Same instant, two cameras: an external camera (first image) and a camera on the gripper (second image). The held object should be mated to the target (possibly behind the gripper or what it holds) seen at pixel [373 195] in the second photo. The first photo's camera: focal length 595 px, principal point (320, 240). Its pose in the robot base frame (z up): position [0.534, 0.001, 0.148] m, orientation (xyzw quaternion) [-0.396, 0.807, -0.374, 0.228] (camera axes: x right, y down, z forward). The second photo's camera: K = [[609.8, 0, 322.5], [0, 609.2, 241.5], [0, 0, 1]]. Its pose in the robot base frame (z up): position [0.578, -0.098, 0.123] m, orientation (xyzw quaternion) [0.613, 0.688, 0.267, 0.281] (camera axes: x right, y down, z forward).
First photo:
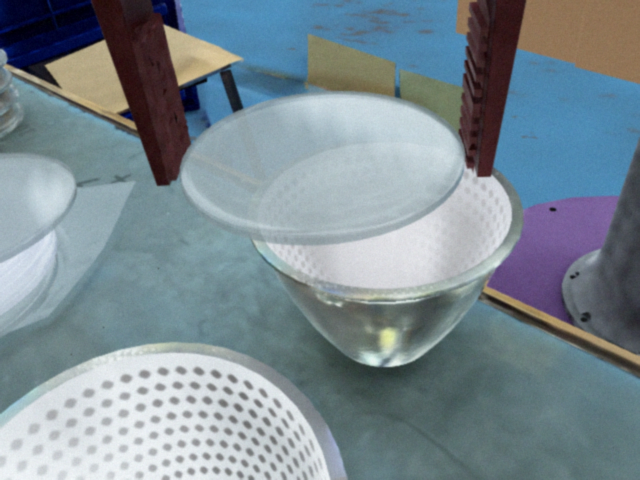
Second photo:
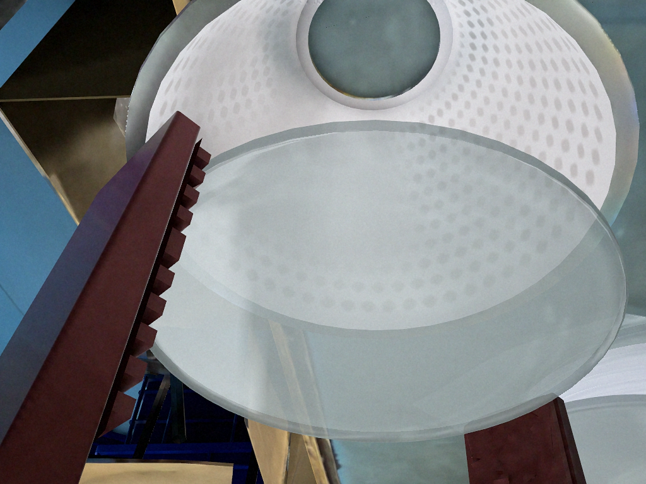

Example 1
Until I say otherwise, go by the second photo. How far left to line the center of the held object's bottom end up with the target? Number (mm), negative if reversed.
-0.5

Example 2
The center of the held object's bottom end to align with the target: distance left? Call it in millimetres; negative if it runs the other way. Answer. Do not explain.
-0.5

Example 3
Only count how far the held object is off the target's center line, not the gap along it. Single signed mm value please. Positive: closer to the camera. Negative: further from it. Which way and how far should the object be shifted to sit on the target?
24.8

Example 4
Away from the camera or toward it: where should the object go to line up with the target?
Toward it

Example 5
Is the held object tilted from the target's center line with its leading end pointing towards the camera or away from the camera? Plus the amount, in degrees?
0°
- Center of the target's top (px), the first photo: (381, 203)
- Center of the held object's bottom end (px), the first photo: (321, 158)
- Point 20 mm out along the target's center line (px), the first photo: (381, 140)
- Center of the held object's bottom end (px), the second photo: (369, 319)
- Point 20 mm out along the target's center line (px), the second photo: (372, 293)
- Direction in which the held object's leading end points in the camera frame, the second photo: [0.06, -0.71, 0.70]
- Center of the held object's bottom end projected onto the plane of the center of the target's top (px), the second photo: (369, 296)
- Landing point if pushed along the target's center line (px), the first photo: (322, 173)

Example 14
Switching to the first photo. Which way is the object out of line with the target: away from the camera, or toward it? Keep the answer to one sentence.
It is out of line away from the camera.

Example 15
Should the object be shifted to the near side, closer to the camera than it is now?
Yes
